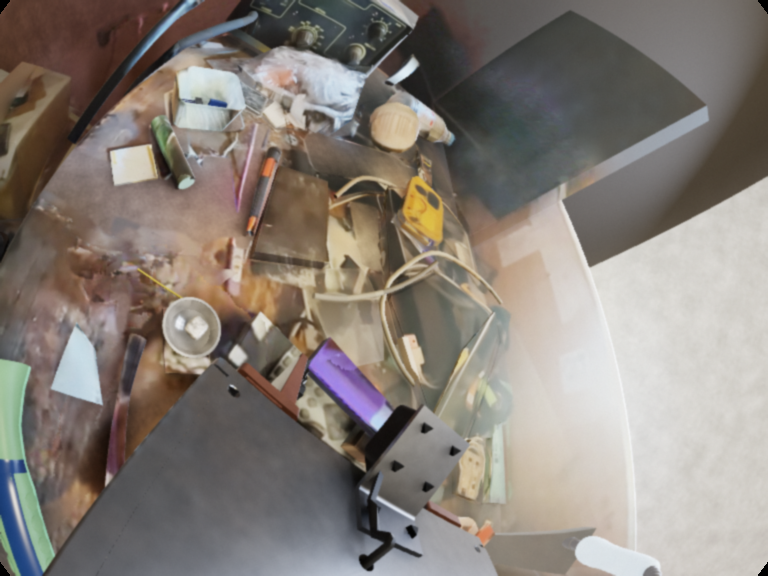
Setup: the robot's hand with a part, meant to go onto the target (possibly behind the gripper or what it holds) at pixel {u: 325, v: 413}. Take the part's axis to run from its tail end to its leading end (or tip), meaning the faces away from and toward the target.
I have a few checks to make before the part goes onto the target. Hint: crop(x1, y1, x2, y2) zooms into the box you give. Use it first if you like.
crop(120, 186, 510, 576)
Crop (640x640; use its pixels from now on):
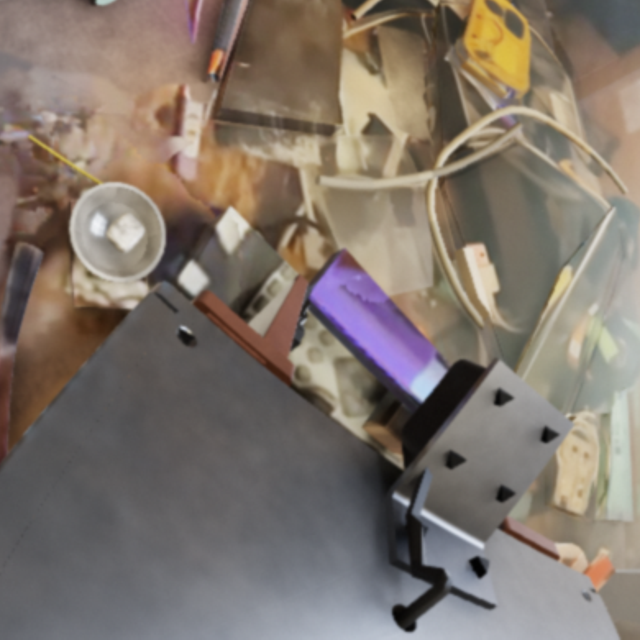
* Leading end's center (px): (376, 340)
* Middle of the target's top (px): (337, 373)
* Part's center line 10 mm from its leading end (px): (391, 336)
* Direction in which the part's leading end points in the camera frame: [-0.62, 0.37, 0.69]
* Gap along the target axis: 24.2 mm
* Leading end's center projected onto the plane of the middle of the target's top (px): (340, 347)

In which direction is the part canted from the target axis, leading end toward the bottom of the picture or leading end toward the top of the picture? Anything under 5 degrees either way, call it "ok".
ok

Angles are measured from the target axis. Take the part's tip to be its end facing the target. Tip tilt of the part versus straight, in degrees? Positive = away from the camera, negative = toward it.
+5°

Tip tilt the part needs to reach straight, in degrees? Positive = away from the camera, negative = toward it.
-5°

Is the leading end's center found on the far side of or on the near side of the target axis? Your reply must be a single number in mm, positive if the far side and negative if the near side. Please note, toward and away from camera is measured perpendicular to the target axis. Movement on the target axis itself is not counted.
4.0

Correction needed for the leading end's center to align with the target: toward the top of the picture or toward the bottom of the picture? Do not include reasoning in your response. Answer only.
Down

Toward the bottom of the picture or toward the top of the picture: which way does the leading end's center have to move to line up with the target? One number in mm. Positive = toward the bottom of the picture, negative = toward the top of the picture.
10.3
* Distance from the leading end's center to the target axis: 11.1 mm
